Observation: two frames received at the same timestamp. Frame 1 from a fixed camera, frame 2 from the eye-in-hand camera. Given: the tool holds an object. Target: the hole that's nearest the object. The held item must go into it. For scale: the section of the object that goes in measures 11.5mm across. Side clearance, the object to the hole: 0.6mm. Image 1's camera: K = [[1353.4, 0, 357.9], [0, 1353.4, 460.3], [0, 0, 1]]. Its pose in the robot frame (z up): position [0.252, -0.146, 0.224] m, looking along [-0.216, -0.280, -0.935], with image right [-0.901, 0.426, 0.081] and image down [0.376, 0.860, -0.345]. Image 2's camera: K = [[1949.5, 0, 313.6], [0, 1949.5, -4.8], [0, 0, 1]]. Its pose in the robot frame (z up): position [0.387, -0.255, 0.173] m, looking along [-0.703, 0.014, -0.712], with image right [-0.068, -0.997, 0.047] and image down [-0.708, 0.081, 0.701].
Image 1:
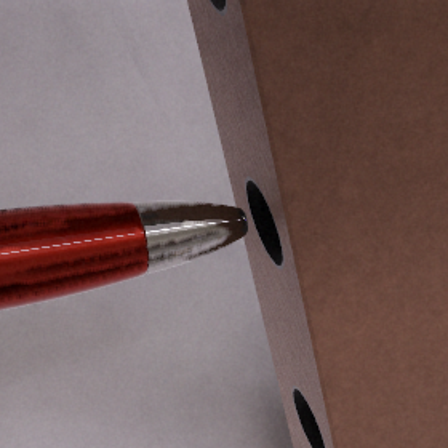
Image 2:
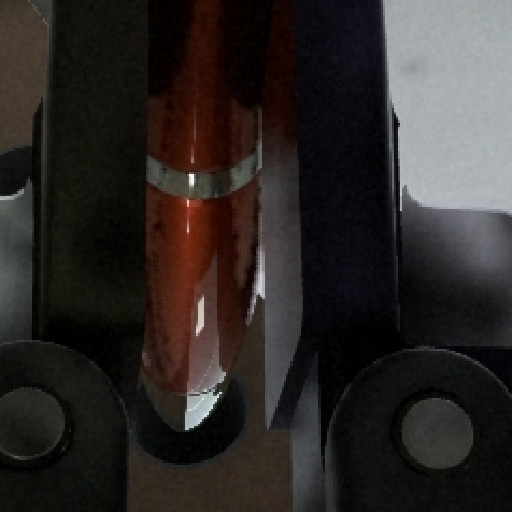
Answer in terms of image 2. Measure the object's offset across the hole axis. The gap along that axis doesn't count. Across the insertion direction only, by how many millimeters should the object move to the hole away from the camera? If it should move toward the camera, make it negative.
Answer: +2.5 mm

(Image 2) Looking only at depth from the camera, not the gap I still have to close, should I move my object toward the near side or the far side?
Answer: Toward the far side.

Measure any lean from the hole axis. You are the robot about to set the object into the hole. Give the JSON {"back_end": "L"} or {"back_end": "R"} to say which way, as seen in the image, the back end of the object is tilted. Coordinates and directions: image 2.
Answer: {"back_end": "R"}

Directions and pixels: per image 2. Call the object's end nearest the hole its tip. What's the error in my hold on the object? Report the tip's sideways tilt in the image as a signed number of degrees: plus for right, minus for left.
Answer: -6°

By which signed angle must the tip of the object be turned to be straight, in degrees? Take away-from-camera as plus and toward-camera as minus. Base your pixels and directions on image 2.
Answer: -9°

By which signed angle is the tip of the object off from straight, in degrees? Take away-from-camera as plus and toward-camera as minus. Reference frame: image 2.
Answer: +9°
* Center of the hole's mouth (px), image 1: (264, 223)
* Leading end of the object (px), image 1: (244, 221)
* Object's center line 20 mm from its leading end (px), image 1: (103, 244)
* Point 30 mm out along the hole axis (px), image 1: (64, 296)
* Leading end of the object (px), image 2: (184, 416)
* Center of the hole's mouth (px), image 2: (188, 412)
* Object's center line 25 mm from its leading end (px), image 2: (188, 301)
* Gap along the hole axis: 3.1 mm
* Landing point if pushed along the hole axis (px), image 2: (187, 433)
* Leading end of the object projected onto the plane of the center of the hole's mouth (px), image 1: (264, 214)
